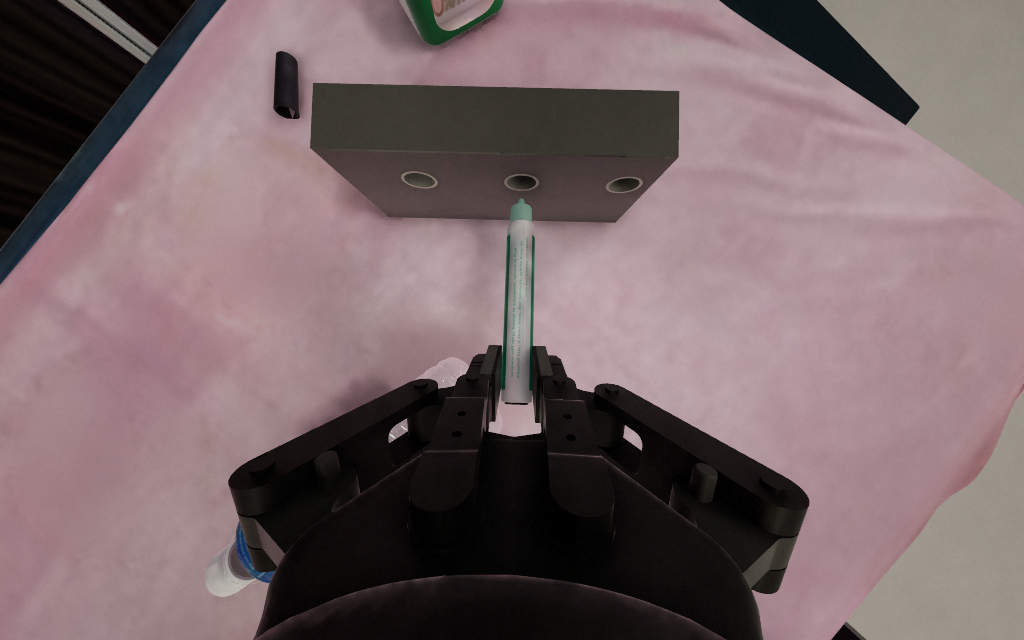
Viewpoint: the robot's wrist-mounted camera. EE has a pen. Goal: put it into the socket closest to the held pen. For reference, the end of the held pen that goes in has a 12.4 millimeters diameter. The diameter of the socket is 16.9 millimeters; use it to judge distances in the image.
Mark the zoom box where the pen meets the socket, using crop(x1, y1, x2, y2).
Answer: crop(470, 160, 590, 280)
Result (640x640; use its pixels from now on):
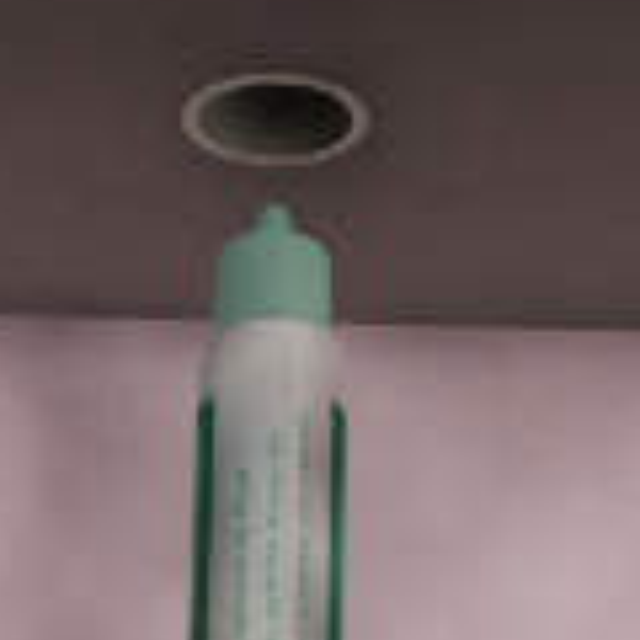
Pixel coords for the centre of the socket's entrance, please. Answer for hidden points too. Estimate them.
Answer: [275, 122]
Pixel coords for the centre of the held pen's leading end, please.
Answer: [274, 207]
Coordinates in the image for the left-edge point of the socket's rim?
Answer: [196, 120]
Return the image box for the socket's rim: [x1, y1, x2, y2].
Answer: [197, 82, 353, 158]
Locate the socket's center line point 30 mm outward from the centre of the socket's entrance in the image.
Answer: [267, 395]
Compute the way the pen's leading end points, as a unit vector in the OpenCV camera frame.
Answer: [0.03, -0.97, 0.24]
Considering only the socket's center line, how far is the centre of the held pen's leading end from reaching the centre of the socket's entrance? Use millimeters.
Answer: 6.9 mm
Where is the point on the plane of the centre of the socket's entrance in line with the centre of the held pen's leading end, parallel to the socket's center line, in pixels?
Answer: [276, 146]
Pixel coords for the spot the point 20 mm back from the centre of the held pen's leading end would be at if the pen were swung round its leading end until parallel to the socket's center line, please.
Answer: [269, 383]
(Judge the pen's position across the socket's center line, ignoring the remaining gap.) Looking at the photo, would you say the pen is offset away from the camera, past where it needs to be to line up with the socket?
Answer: Yes
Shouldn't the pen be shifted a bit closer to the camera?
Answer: Yes
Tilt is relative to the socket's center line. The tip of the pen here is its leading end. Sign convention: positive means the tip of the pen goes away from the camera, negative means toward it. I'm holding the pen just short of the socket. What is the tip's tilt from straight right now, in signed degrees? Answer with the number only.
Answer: 13
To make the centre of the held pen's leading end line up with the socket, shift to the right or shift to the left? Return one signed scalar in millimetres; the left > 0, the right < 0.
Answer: 0.2
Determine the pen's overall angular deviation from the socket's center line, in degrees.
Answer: 13
